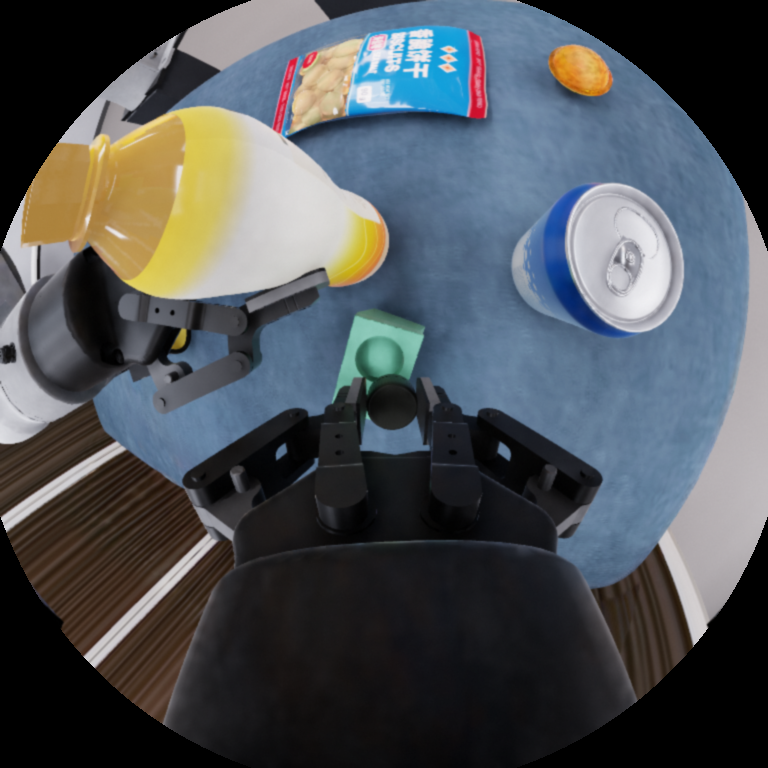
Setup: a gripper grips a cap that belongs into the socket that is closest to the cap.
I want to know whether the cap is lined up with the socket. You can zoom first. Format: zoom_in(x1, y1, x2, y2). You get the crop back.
zoom_in(290, 300, 470, 480)
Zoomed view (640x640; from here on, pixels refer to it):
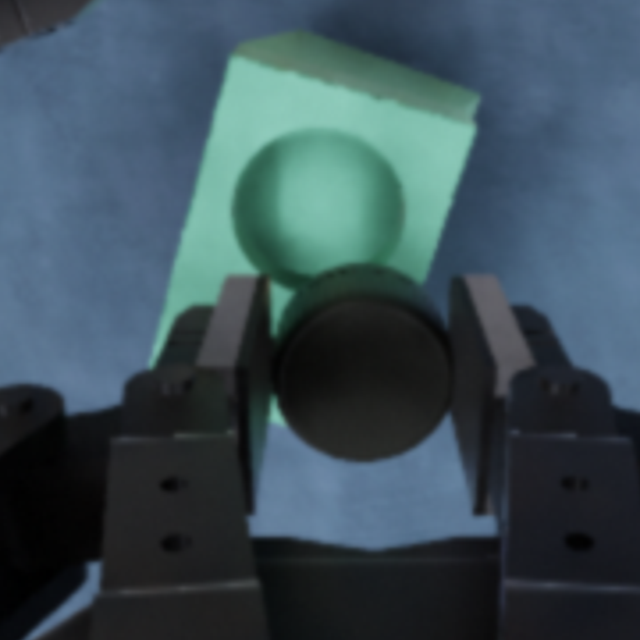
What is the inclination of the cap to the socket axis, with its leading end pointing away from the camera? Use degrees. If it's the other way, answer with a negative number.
0
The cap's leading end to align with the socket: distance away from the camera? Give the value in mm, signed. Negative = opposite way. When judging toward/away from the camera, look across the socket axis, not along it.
-19.0
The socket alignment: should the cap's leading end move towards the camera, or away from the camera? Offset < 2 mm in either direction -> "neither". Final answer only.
towards
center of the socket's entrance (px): [318, 213]
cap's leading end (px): [360, 342]
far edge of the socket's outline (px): [321, 294]
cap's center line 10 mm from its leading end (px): [363, 367]
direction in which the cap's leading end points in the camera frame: [-0.02, -0.35, 0.94]
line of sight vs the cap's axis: 23 degrees
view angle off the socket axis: 16 degrees
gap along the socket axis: 14.3 mm
